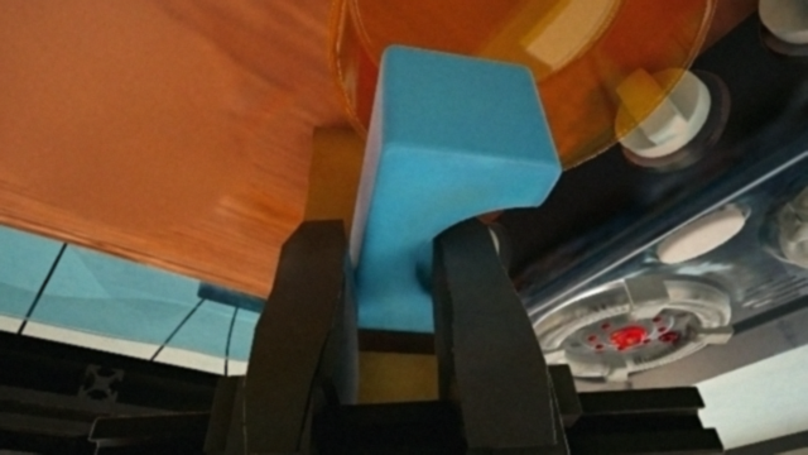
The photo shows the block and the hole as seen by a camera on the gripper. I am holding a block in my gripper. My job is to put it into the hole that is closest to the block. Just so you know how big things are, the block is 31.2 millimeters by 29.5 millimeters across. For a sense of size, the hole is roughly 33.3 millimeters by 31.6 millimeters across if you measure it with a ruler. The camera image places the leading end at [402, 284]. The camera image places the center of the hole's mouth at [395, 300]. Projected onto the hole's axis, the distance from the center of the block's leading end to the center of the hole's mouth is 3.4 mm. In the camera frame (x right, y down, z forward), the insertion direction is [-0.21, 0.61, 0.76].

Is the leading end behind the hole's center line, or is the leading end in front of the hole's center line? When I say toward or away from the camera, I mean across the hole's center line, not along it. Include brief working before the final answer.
Leading end at [402, 284], hole at [395, 300]
Gap along the axis ≈ 3.4 mm
Pushed straight in, it lands at [400, 290]
Its miss has a component of 10.5 px away from the viewer
Scale that way ≈ 2.98 px/mm
Offset = 10.5 / 2.98 = 3.5 mm
So: behind
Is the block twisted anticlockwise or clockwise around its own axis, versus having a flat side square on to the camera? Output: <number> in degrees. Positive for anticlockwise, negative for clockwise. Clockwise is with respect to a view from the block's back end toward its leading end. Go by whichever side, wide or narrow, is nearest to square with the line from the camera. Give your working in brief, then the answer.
Across its leading end, its midline runs from [348, 280] to [454, 288]
Square to the camera, that would run from [351, 266] to [453, 303]
So it's rolled about 18° anticlockwise
So: 18
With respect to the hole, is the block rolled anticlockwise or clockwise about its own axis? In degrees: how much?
clockwise, 1°
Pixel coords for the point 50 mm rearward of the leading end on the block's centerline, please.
[448, 157]
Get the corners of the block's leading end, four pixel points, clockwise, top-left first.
[350, 237], [450, 247], [459, 336], [345, 328]
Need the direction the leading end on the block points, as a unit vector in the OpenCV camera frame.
[-0.19, 0.61, 0.77]
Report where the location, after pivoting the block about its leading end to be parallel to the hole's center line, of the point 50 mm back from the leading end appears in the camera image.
[452, 156]
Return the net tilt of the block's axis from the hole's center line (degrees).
1°
